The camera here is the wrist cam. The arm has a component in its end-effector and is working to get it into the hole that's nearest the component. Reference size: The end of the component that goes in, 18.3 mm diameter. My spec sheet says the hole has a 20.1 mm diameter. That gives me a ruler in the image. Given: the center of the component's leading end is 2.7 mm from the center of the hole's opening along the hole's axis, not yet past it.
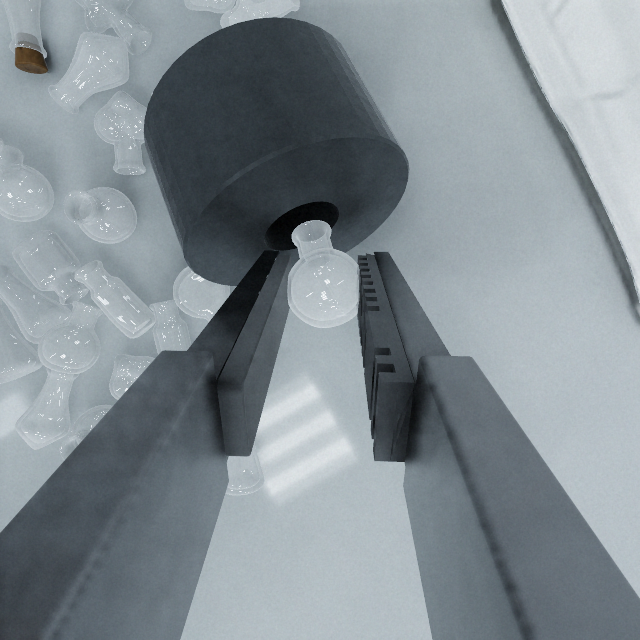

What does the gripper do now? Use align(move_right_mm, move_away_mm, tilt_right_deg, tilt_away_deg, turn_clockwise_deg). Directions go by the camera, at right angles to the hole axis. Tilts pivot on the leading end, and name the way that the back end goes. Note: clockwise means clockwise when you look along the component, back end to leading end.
align(-1.5, 1.6, 9, 7, 0)
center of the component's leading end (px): [310, 231]
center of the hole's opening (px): [302, 227]
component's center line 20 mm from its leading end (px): [329, 304]
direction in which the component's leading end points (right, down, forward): [-0.23, -0.91, 0.35]
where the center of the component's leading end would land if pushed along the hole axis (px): [306, 222]
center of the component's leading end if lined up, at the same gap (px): [306, 236]
